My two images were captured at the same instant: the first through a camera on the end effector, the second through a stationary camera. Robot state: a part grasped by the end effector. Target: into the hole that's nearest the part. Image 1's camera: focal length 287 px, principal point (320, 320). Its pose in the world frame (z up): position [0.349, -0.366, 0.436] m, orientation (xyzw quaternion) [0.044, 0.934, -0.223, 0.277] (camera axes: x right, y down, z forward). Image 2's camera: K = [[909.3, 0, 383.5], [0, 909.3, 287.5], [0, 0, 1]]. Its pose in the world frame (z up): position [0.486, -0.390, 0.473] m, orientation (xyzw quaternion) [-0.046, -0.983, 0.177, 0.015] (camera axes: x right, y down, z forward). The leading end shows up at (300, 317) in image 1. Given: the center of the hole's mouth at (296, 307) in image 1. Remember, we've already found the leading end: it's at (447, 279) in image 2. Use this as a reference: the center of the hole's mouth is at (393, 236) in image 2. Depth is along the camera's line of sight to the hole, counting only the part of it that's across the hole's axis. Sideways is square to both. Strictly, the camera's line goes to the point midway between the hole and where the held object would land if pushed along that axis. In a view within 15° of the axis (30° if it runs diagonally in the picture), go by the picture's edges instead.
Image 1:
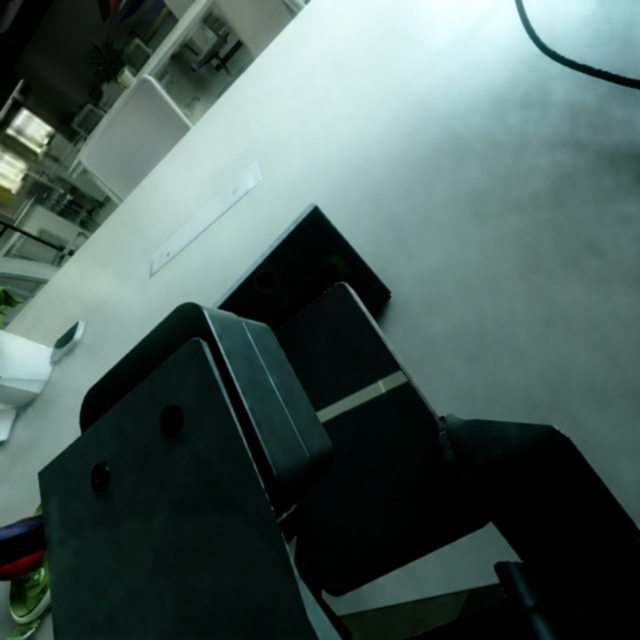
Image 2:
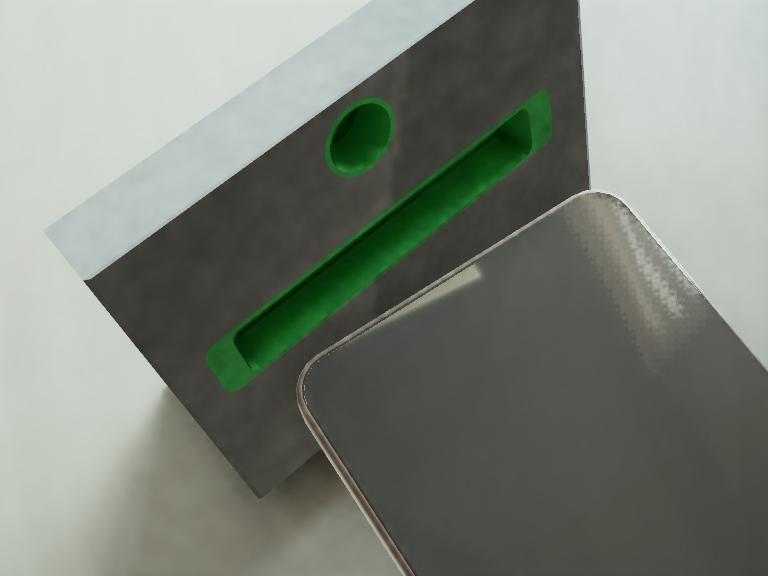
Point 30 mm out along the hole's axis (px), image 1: (303, 324)
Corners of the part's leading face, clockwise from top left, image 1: (257, 344), (337, 279), (345, 288), (268, 350)
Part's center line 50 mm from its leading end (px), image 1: (325, 373)
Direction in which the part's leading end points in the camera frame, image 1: [-0.35, -0.69, 0.63]
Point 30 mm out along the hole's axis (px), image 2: (483, 309)
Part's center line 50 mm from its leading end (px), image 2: (591, 474)
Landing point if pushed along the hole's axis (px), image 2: (394, 236)
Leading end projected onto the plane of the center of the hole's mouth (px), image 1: (296, 307)
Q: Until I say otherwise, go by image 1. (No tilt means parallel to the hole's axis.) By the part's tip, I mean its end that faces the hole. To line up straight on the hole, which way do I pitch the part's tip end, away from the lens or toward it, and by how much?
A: Away from the lens, 22°
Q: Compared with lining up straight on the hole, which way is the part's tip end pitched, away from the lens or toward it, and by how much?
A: Toward the lens, 22°
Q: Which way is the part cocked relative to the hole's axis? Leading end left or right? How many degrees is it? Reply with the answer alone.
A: Left, 1°
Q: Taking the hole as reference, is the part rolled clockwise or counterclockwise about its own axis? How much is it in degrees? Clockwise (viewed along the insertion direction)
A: Clockwise, 1°
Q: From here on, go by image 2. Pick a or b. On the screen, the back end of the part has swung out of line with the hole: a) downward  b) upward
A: a
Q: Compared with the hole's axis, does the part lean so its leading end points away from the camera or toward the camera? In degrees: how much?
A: Toward, 16°
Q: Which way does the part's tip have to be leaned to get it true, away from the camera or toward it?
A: Away
